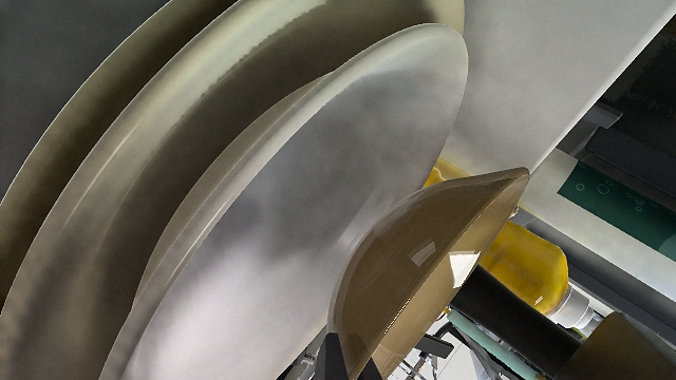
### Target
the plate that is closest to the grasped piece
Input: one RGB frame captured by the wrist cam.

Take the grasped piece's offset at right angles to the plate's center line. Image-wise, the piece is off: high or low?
High
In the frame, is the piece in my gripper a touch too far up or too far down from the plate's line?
up
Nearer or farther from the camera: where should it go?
nearer
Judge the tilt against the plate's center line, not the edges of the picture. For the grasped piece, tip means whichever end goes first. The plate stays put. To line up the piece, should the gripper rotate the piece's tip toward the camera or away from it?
Rotate the tip 7° toward the camera.
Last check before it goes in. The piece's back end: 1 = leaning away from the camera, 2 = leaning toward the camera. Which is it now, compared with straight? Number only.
2
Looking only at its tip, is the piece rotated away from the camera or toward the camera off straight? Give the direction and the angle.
Away from the camera, 7°
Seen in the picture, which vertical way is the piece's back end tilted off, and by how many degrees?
Down, 2°
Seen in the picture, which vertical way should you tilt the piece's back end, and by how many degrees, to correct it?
Up, 2°
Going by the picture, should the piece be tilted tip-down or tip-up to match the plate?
tip-down
